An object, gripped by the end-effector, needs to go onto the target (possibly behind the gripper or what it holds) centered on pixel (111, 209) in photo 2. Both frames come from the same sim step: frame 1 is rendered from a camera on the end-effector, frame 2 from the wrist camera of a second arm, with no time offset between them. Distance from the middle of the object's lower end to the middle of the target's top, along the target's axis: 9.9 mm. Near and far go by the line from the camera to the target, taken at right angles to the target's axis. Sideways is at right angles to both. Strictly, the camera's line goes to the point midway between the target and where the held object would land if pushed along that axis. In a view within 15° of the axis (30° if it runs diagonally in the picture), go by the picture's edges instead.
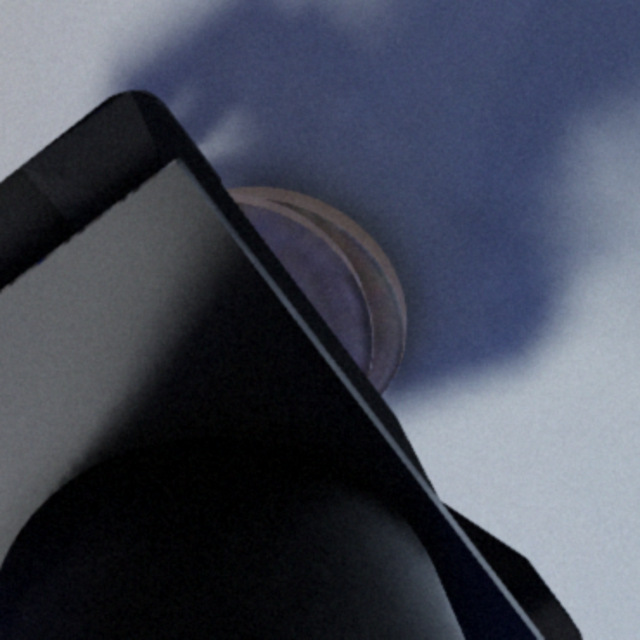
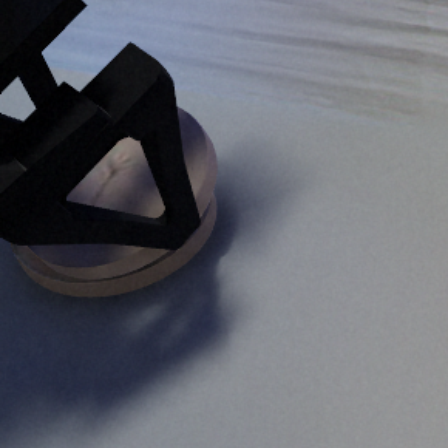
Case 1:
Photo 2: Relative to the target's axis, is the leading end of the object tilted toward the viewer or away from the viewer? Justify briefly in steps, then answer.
Leading end at (124, 193)
10 mm back along its center line: (109, 177)
If it were straight, that would be at (115, 173)
The difference has a component of 1.2 px toward the viewer
At about 1.65 px/mm, that's 1.2 / 1.65 = 0.7 mm
Its back end leans asin(0.7 / 10) = 4° that way, so its leading end points away from the viewer
=> Away

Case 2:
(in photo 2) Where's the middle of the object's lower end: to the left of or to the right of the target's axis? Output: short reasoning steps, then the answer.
Leading end at (124, 193), target at (111, 209)
Gap along the axis ≈ 9.9 mm
Pushed straight on, it lands at (132, 211)
Its miss has a component of 18.0 px to the right
Scale that way ≈ 2.64 px/mm
Offset = 18.0 / 2.64 = 6.8 mm
=> Right

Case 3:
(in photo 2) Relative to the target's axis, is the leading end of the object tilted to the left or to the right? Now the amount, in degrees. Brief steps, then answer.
Leading end at (124, 193)
10 mm back along its center line: (109, 177)
If it were straight, that would be at (115, 173)
The difference has a component of 6.8 px to the left
At about 2.76 px/mm, that's 6.8 / 2.76 = 2.5 mm
Its back end leans asin(2.5 / 10) = 14° that way, so its leading end points to the right
=> Right, 14 deg

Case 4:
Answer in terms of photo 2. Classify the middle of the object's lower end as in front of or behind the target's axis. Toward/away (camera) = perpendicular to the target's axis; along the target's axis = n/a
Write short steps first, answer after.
Photo 2: leading end at (124, 193), target at (111, 209)
Photo 1: leading end at (222, 331), target at (261, 325)
Let g be the gap along the axis, d the offset away from photo 2's camera, and s the offset to the right in photo 2
s ≈ 6.8 mm
In photo 2 it looks 4.1 mm out along the axis: 0.78 g + 0.62 d - 0.01 s = 4.1
In photo 1 it looks -8.9 mm across the axis (right is positive): 0.64 d - 0.77 s = -8.9
Solving: g = 9.9 mm, d = -5.7 mm
=> In front

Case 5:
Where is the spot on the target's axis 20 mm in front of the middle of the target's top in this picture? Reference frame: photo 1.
(243, 367)

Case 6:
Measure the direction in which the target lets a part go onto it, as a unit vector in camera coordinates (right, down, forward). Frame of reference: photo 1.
[0.30, -0.41, 0.86]

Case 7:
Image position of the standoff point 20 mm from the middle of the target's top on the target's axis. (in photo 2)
(93, 171)

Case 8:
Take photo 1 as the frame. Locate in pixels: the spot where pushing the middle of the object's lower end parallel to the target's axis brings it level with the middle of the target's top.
(232, 312)

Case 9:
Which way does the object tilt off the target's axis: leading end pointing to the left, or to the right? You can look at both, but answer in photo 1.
Left
